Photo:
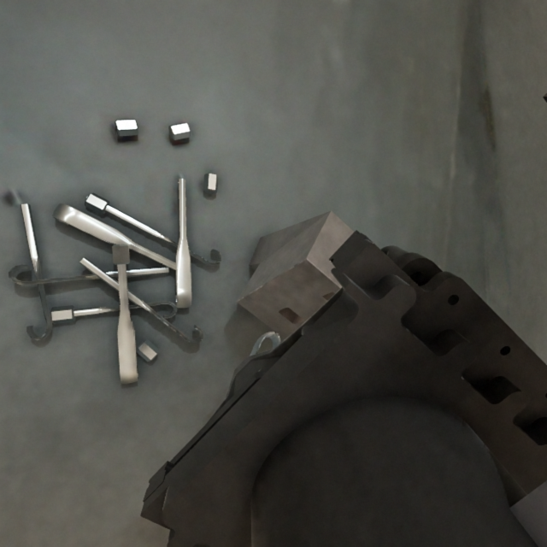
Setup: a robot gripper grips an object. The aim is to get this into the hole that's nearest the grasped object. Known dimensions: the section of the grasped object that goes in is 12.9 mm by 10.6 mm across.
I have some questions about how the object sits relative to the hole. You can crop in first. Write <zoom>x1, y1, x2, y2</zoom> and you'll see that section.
<zoom>240, 270, 340, 370</zoom>
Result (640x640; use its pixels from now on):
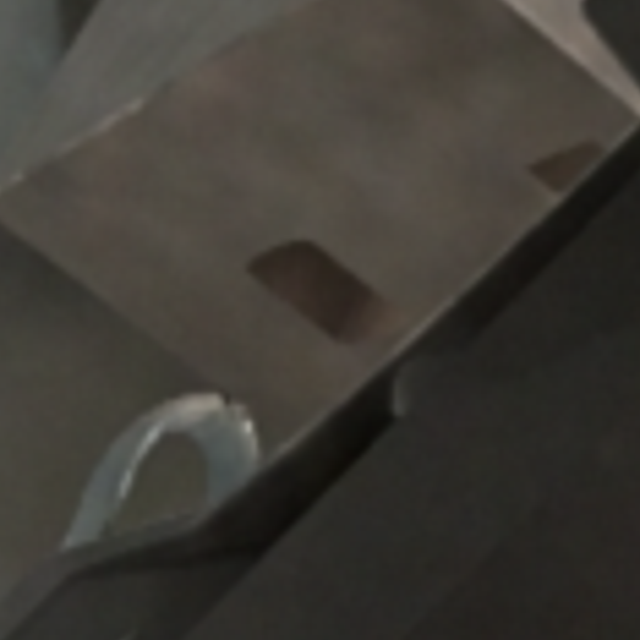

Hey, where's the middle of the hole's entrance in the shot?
(325, 293)

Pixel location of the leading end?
(214, 409)

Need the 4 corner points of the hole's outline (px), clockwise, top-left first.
(236, 264), (303, 234), (416, 323), (345, 349)

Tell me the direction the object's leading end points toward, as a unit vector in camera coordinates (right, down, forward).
[0.43, -0.75, 0.50]

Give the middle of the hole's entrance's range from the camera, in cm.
21.2 cm

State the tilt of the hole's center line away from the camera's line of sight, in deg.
61

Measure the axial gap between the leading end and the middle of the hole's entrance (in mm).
19

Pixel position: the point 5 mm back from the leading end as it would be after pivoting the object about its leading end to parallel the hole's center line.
(191, 454)

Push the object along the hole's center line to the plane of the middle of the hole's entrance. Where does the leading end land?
(294, 250)

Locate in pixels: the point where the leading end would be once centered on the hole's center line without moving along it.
(247, 451)

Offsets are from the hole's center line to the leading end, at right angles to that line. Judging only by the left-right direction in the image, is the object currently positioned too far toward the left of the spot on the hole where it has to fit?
Yes

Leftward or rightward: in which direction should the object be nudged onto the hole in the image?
Rightward

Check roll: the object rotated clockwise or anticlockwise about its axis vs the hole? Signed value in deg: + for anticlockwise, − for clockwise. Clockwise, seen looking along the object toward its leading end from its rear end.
9

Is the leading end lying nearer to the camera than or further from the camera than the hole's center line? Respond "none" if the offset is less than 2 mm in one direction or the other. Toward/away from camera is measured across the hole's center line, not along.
Nearer

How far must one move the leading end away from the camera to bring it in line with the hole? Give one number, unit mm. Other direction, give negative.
5

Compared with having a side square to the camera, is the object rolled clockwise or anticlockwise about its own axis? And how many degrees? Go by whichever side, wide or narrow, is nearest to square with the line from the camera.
12° clockwise

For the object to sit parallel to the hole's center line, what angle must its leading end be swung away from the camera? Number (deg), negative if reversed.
4

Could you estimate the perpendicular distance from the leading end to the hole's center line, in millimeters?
7
